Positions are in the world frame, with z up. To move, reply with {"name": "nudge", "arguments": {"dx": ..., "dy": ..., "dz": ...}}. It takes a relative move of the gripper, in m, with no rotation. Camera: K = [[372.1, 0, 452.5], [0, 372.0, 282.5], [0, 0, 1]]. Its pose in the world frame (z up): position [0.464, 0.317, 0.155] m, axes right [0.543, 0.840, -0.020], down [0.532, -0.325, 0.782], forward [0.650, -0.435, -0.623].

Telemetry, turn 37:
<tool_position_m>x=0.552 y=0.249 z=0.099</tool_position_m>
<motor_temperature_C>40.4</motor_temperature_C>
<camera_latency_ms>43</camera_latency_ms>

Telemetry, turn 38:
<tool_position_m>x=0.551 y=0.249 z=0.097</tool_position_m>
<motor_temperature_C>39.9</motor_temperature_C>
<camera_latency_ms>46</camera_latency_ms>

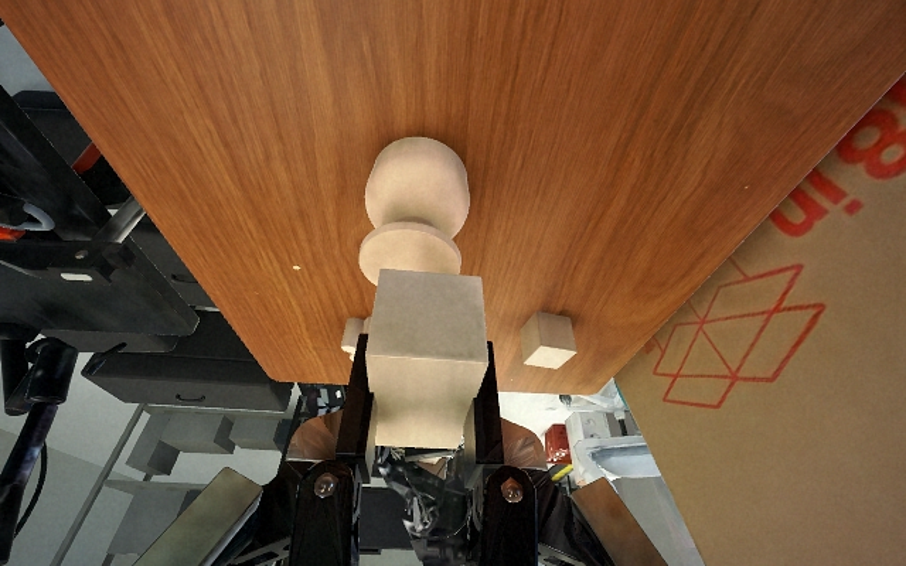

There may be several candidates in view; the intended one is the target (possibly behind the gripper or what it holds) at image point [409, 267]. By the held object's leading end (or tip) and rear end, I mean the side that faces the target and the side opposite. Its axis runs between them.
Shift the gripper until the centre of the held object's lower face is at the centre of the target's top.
{"name": "nudge", "arguments": {"dx": -0.004, "dy": -0.007, "dz": -0.030}}
